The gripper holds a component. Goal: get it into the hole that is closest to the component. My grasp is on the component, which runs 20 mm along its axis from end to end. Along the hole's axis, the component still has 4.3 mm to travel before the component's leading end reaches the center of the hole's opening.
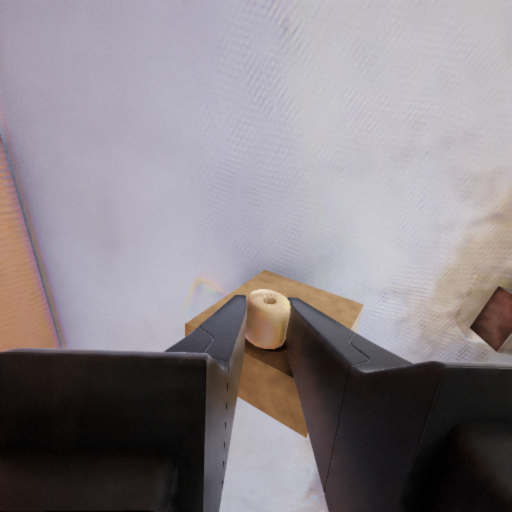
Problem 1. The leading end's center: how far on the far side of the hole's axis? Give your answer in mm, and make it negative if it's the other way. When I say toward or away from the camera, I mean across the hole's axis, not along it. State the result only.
-2.9

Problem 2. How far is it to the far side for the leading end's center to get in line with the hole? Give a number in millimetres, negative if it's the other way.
2.9

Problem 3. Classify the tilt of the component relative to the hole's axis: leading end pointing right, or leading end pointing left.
Left

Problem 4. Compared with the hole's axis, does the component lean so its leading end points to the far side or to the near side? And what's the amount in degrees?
16.1° to the far side
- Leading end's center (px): [263, 334]
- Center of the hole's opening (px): [267, 339]
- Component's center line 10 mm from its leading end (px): [266, 318]
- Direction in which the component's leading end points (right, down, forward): [-0.08, 0.76, 0.64]
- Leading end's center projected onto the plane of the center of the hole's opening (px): [262, 343]
